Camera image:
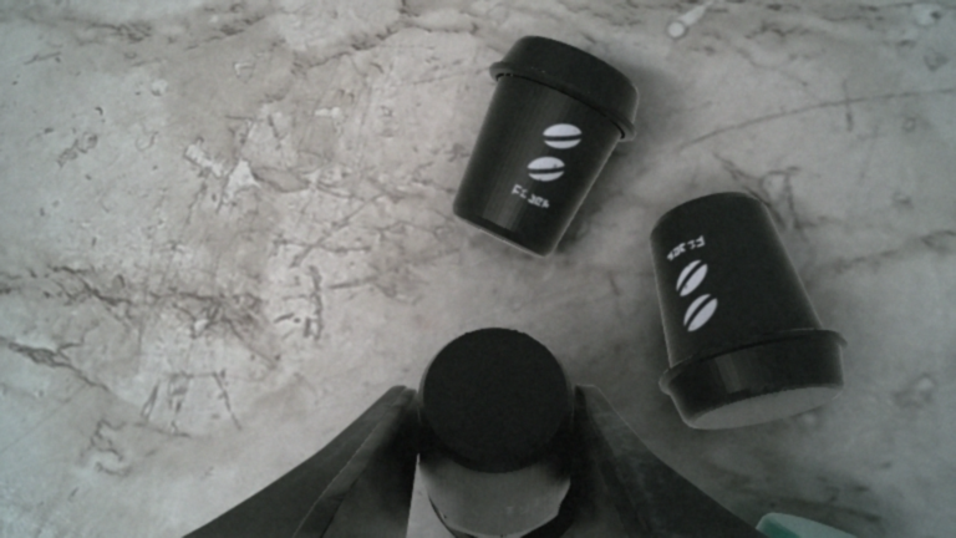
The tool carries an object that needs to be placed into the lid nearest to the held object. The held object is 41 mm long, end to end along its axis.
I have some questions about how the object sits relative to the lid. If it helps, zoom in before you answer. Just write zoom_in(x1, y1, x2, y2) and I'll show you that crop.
zoom_in(320, 218, 640, 538)
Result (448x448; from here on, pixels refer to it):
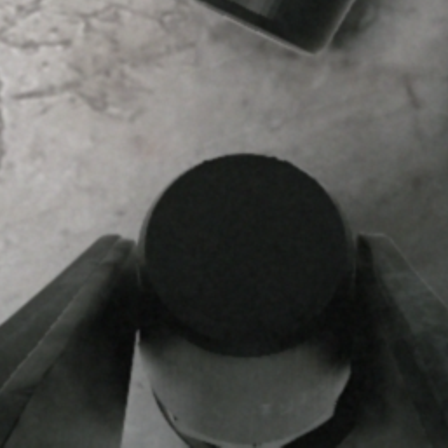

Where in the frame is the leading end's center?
(247, 349)

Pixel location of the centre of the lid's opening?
(258, 349)

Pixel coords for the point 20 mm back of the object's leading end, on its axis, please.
(246, 303)

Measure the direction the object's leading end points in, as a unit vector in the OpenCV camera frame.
[0.03, 0.53, 0.85]

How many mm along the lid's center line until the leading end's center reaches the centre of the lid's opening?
Can't tell exactly when looking along the axis: probably 3 to 21 mm. A side view would help.

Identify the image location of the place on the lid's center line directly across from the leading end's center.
(251, 349)

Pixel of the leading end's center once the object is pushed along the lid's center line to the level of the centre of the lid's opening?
(255, 349)

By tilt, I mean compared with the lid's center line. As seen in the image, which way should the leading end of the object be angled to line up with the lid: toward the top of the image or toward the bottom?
top

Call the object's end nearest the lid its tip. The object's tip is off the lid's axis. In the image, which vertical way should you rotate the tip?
Up

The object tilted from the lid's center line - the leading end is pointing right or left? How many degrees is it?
9° left

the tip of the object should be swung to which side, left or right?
right
